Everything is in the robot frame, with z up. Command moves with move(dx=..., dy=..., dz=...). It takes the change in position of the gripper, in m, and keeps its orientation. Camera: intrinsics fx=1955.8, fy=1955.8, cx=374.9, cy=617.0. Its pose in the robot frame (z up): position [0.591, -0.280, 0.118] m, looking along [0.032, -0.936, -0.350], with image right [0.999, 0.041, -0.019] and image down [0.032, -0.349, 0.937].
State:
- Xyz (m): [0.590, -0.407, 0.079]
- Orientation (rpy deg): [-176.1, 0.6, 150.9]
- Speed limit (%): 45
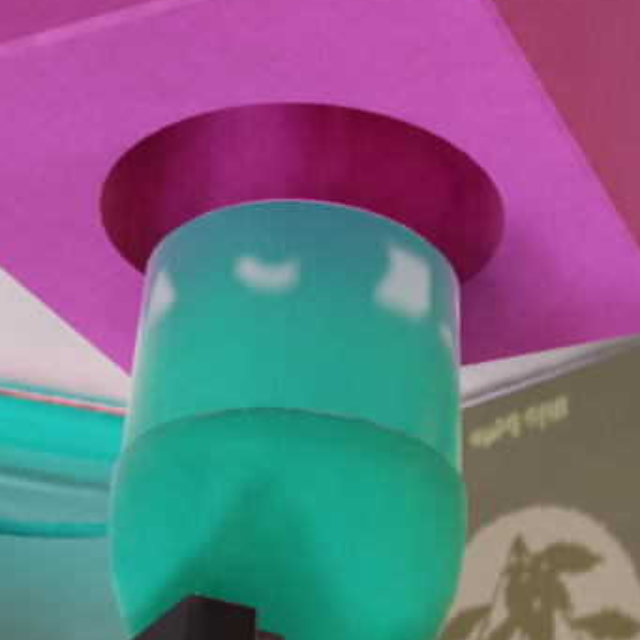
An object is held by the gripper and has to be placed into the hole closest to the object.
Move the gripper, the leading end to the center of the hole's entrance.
move(dx=0.000, dy=-0.003, dz=-0.007)
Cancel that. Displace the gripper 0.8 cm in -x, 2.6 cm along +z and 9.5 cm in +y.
move(dx=-0.008, dy=0.095, dz=0.026)
